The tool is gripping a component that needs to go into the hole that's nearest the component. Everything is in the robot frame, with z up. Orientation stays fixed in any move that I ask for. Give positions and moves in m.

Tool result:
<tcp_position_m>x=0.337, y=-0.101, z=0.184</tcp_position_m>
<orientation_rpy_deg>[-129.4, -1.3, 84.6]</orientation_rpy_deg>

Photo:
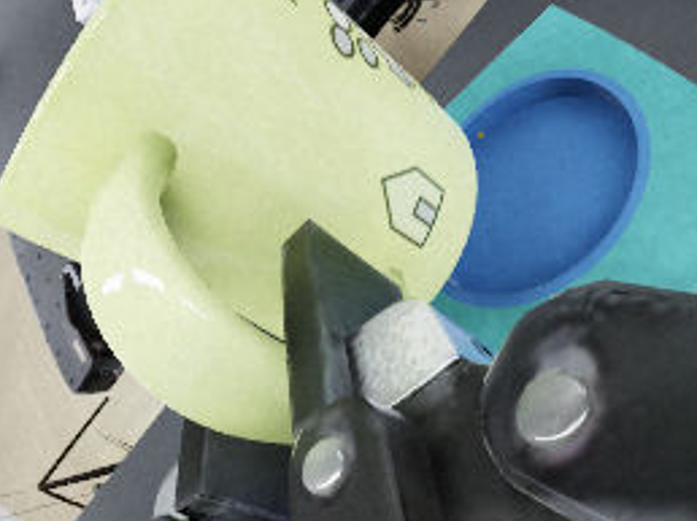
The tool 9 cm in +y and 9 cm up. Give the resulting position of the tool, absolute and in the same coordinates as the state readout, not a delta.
x=0.337, y=-0.011, z=0.274
